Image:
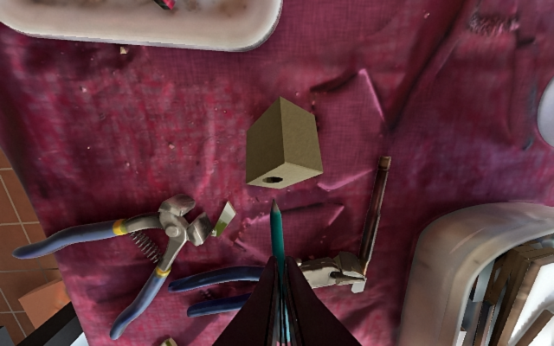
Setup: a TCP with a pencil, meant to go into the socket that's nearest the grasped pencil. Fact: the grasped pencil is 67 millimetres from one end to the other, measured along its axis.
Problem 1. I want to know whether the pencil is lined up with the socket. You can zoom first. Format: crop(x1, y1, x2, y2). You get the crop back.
crop(200, 160, 300, 260)
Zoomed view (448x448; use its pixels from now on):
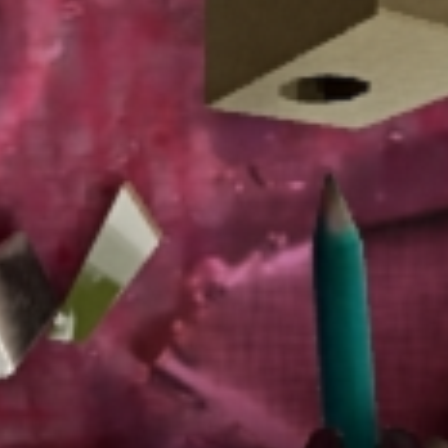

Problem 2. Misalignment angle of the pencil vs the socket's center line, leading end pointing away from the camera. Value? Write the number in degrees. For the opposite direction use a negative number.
-3

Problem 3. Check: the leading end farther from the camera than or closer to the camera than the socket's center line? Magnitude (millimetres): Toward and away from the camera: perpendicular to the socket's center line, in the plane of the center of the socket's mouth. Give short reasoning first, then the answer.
Leading end at [329, 174], socket at [323, 89]
Gap along the axis ≈ 9.6 mm
Pushed straight in, it lands at [326, 106]
Its miss has a component of 16.2 px farther from the camera
Scale that way ≈ 2.15 px/mm
Offset = 16.2 / 2.15 = 7.5 mm
So: 7.5 mm farther

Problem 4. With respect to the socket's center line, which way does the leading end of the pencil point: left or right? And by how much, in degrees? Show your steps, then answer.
Leading end at [329, 174]
30 mm back along its center line: [346, 418]
If it were straight, that would be at [340, 421]
The difference has a component of 5.9 px right
At about 8.2 px/mm, that's 5.9 / 8.2 = 0.7 mm
Its rear end leans asin(0.7 / 30) = 1° that way, so its leading end points left
So: 1° left

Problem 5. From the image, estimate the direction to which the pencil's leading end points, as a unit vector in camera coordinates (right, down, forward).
[-0.07, -0.95, 0.29]

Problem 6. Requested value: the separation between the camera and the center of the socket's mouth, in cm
9.5 cm

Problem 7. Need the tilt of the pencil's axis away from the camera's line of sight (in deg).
82
